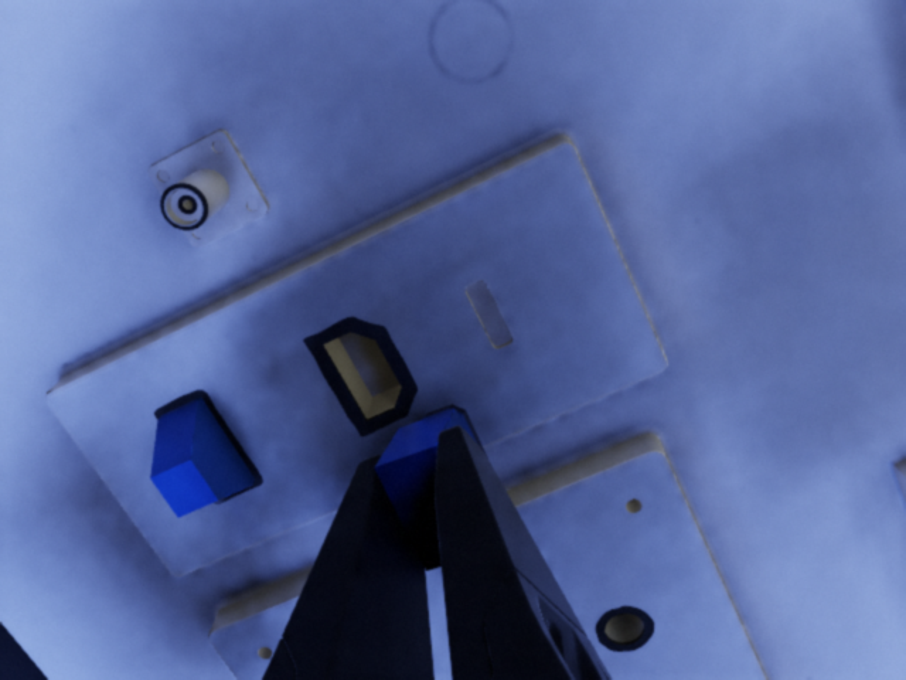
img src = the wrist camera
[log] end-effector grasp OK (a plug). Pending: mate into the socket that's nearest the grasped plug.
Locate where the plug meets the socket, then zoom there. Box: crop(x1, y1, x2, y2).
crop(190, 250, 620, 680)
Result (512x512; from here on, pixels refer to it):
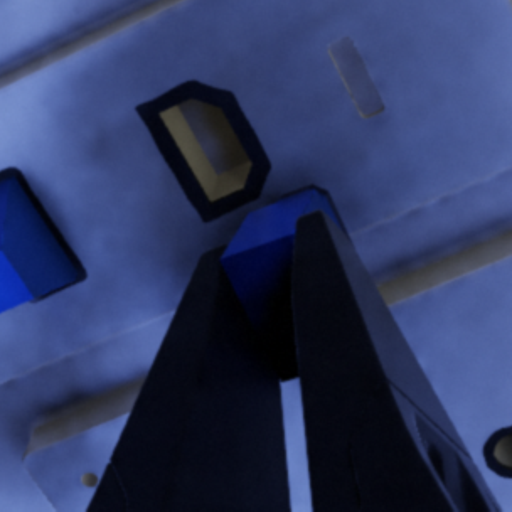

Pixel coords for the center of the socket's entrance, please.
(209, 150)

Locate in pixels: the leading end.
(322, 231)

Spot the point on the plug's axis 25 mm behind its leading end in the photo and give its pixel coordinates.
(289, 304)

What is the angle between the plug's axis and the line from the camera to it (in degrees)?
27 degrees

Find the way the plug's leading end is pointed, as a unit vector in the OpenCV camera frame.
[0.20, -0.31, 0.93]

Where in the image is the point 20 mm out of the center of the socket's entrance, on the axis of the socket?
(194, 204)

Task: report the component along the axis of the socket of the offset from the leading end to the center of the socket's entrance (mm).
4.4 mm

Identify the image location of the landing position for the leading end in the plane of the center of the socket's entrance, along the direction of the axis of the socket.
(322, 219)

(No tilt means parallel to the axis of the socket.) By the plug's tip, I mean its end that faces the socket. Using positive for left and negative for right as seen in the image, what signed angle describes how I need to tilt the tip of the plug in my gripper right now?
11°

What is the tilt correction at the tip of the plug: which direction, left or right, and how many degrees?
Left, 11°

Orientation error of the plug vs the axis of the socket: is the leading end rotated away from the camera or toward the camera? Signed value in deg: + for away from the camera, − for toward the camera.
1

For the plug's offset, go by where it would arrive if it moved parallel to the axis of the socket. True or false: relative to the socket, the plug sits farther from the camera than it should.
True
